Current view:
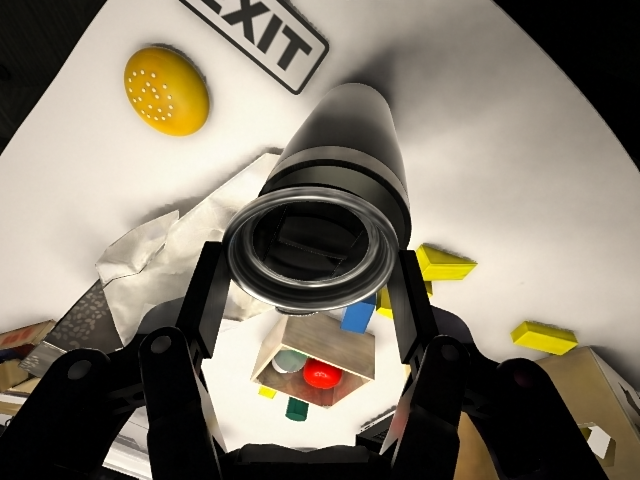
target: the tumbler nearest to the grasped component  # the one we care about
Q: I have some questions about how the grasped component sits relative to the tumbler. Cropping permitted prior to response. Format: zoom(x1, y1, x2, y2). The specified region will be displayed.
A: zoom(140, 40, 480, 380)
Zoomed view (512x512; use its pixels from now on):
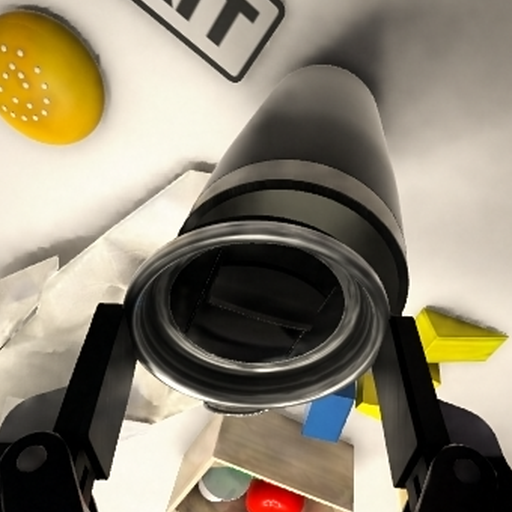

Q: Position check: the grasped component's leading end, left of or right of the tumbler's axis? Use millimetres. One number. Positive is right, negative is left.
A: -7.0

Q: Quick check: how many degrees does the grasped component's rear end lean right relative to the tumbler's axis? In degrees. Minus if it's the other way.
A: 9

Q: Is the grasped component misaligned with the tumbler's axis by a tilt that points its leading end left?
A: yes

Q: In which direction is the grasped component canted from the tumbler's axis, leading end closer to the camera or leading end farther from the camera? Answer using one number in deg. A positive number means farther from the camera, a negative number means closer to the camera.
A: -3

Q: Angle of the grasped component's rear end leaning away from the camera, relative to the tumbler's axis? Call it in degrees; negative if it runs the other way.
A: 3

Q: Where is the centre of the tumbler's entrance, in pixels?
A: (285, 289)

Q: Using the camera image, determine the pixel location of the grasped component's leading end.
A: (257, 306)

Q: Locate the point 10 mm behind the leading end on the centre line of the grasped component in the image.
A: (256, 332)

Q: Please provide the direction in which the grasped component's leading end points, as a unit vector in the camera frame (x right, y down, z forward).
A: [0.00, -0.71, 0.71]

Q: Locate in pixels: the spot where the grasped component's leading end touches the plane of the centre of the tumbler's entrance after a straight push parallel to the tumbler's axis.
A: (262, 286)
